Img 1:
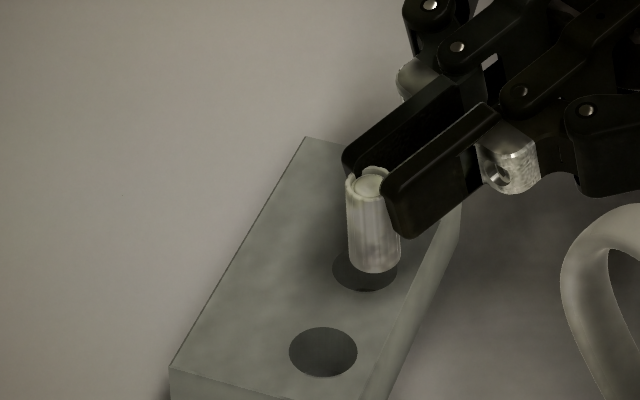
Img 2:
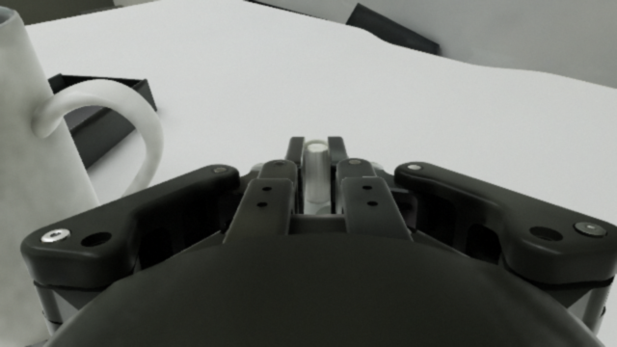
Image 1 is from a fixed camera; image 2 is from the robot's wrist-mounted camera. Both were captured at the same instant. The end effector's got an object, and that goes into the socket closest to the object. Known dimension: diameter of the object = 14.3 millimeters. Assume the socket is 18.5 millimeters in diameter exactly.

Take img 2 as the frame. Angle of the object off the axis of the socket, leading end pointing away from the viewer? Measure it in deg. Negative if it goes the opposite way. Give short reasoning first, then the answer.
Leading end at [318, 195]
20 mm back along its center line: [317, 160]
If it were straight, that would be at [317, 162]
The difference has a component of 2.5 px away from the viewer
At about 1.25 px/mm, that's 2.5 / 1.25 = 2.0 mm
Its rear end leans asin(2.0 / 20) = 6° that way, so its leading end points toward the viewer
So: -6
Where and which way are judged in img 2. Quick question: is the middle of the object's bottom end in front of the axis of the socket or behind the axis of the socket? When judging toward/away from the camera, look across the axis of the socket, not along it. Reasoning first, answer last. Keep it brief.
Img 2: leading end at [318, 195], socket at [333, 217]
Img 1: leading end at [374, 254], socket at [364, 268]
Let g be the gap along the axis, d the offset away from img 2's camera, and s the offset to the right in img 2
s ≈ -7.2 mm
In img 2 it looks 10.4 mm out along the axis: 0.72 g + 0.69 d + 0.02 s = 10.4
In img 1 it looks 4.0 mm out along the axis: 0.72 g - 0.44 d + 0.53 s = 4.0
Solving: g = 12.3 mm, d = 2.4 mm
So: Behind
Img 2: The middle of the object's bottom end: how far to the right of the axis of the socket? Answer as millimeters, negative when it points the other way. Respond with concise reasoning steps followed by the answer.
Leading end at [318, 195], socket at [333, 217]
Gap along the axis ≈ 12.3 mm
Pushed straight in, it lands at [318, 214]
Its miss has a component of 14.2 px to the left
Scale that way ≈ 1.97 px/mm
Offset = 14.2 / 1.97 = 7.2 mm
So: -7.2
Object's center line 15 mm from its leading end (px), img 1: [372, 216]
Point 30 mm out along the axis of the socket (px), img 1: [367, 188]
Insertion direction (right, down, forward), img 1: [-0.01, 0.75, 0.66]
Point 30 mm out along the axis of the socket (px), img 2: [333, 169]
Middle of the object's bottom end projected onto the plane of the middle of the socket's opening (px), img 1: [373, 286]
